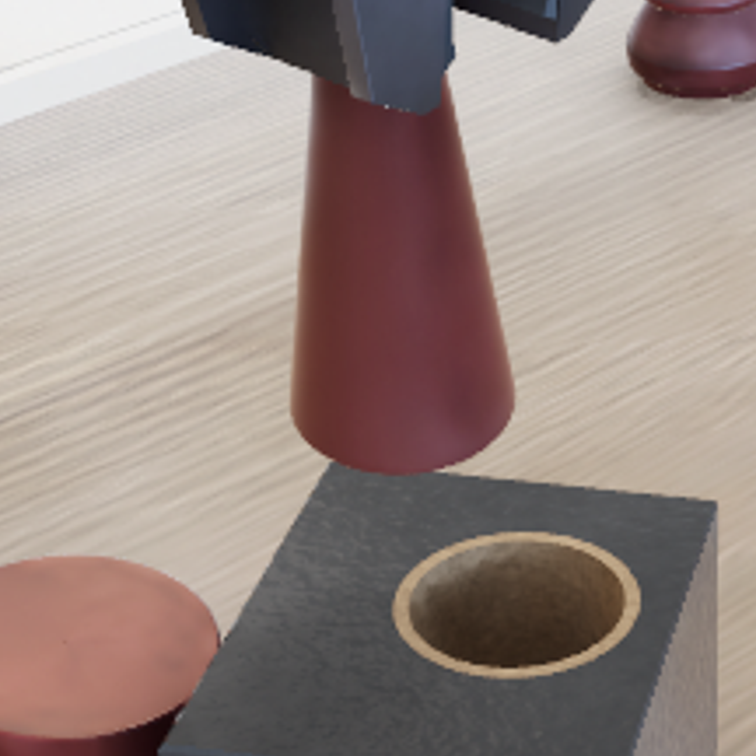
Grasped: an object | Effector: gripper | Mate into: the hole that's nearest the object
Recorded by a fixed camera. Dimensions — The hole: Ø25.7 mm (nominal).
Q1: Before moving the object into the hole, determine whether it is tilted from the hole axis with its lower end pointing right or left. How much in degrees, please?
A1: 1 degree left

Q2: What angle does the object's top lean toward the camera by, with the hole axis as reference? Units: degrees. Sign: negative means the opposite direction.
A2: 10

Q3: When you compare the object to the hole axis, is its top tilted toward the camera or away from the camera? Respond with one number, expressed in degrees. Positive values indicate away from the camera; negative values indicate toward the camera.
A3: -10

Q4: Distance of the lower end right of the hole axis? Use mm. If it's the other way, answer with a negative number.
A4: -11

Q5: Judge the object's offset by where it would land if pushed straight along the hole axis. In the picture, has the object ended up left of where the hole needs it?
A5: Yes

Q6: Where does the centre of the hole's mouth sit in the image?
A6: [516, 601]

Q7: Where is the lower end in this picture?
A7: [403, 399]

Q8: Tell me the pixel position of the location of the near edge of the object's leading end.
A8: [407, 476]

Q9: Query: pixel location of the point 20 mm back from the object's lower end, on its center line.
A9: [392, 253]

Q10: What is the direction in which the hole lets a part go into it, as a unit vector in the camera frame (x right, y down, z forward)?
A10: [0.02, 0.79, 0.61]

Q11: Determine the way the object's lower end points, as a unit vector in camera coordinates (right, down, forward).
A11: [-0.02, 0.67, 0.74]

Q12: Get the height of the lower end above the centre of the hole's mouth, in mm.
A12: 29

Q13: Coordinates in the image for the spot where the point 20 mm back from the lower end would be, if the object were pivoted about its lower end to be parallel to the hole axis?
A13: [387, 234]

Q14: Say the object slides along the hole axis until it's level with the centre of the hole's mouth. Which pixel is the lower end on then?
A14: [422, 609]
